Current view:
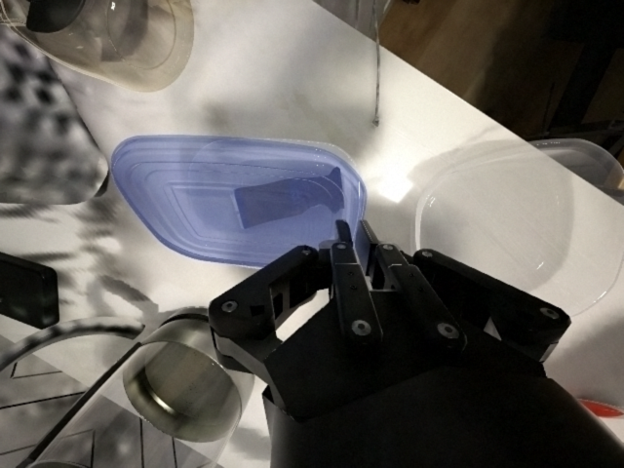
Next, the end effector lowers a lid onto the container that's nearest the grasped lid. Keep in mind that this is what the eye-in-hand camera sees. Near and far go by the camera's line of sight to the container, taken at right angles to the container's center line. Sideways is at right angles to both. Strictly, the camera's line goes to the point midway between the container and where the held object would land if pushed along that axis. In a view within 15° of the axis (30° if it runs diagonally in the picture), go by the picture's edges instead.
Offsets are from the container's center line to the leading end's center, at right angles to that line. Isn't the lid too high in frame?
Yes
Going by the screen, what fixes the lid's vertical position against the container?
Bring it lower
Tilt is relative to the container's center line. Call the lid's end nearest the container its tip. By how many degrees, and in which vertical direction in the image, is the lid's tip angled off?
31.8° up
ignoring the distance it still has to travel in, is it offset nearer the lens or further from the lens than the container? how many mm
further from the lens, 3 mm
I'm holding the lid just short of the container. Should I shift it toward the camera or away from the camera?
I should shift it toward the camera.
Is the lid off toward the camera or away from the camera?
away from the camera
